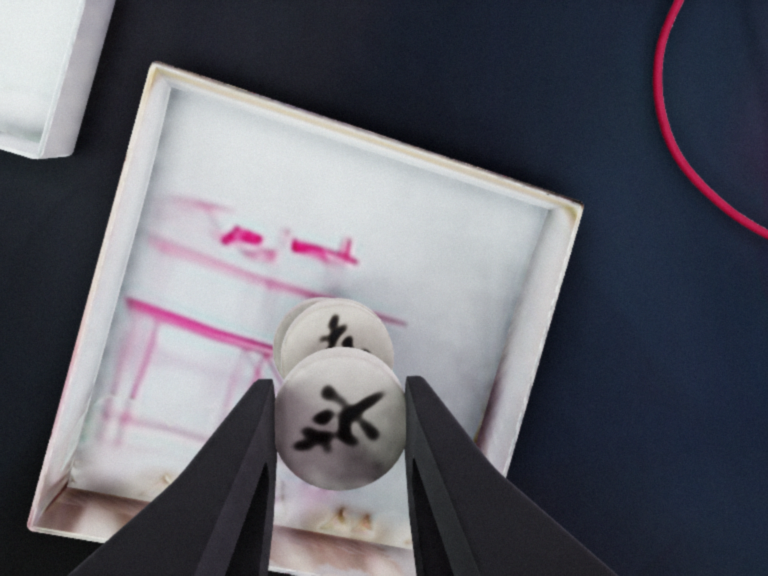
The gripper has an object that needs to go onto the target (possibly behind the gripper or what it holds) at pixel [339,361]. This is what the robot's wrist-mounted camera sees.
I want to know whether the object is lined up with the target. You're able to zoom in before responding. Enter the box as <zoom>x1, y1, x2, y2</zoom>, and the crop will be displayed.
<zoom>210, 250, 500, 540</zoom>
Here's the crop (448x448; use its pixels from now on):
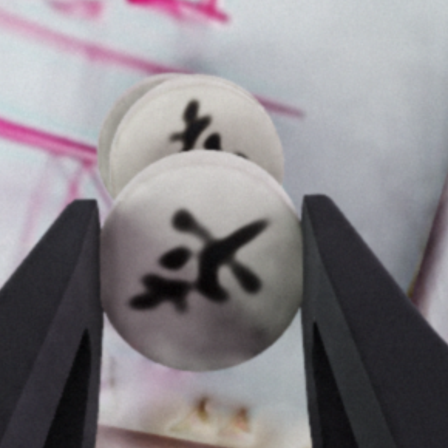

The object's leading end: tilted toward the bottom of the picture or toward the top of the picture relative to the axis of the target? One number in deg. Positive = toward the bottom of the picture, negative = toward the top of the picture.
0

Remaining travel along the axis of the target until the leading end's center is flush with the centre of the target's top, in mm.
Hard to tell from nearly end-on: about 9 to 23 mm. A look from the side would settle it.

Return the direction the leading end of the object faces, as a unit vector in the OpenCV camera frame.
[-0.07, -0.07, 1.00]

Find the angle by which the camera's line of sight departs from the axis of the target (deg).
13 degrees

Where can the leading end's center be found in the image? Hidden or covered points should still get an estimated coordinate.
(203, 245)

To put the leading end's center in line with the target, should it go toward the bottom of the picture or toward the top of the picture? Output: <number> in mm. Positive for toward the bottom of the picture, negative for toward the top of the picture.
-7.0

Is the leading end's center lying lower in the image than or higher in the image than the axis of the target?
lower

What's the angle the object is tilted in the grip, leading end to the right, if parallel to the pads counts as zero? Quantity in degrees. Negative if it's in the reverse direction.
0

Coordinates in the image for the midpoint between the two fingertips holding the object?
(201, 233)

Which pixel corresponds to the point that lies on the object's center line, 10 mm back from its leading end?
(202, 268)

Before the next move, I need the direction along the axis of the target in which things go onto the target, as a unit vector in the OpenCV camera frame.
[-0.18, -0.07, 0.98]

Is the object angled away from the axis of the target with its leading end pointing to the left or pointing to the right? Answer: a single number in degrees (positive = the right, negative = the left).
7

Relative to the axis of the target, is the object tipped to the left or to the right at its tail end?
left

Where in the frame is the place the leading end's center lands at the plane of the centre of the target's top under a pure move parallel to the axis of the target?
(192, 217)
